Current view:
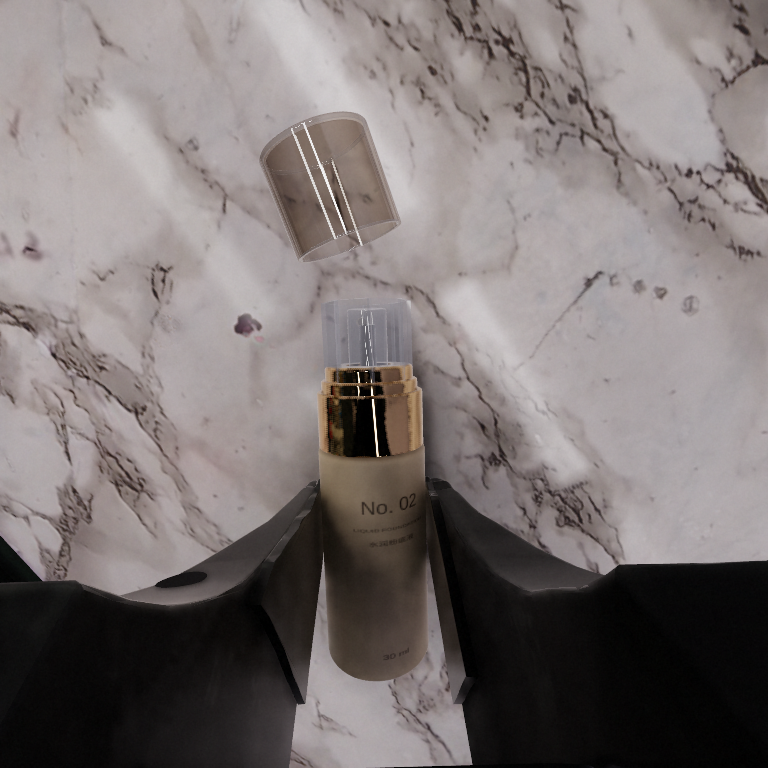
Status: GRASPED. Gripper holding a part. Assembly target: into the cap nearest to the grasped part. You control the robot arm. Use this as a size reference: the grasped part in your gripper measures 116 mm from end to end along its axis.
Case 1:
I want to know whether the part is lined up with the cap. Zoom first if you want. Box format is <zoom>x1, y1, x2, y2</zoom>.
<zoom>200, 90, 660, 550</zoom>
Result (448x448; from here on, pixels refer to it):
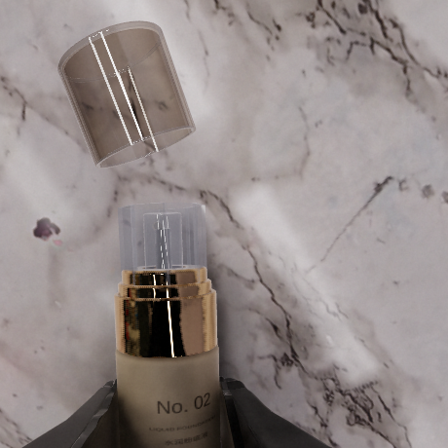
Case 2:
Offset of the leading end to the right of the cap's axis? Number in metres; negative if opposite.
-0.0016
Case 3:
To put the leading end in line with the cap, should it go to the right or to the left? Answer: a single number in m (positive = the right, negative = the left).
0.0016
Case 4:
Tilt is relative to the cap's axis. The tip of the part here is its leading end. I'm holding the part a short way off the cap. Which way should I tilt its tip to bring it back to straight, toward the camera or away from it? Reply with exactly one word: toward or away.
toward
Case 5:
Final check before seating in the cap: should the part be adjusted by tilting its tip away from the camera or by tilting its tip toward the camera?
It should be adjusted by tilting its tip 5° toward the camera.
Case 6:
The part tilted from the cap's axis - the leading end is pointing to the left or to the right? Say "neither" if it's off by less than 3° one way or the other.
right
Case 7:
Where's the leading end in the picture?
(161, 206)
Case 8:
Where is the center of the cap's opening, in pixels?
(145, 149)
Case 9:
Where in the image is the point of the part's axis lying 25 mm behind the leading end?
(164, 283)
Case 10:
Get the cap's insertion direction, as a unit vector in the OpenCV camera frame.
[-0.35, -0.92, -0.19]
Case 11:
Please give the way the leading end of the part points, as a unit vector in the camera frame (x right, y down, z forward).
[-0.03, -0.99, -0.11]
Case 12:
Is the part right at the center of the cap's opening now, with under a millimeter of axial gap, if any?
no
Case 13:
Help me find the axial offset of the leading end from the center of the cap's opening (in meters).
0.0180 m
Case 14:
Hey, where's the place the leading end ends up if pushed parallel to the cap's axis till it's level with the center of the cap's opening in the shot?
(141, 150)
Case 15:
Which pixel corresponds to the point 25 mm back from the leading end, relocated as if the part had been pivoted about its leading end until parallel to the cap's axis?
(188, 278)
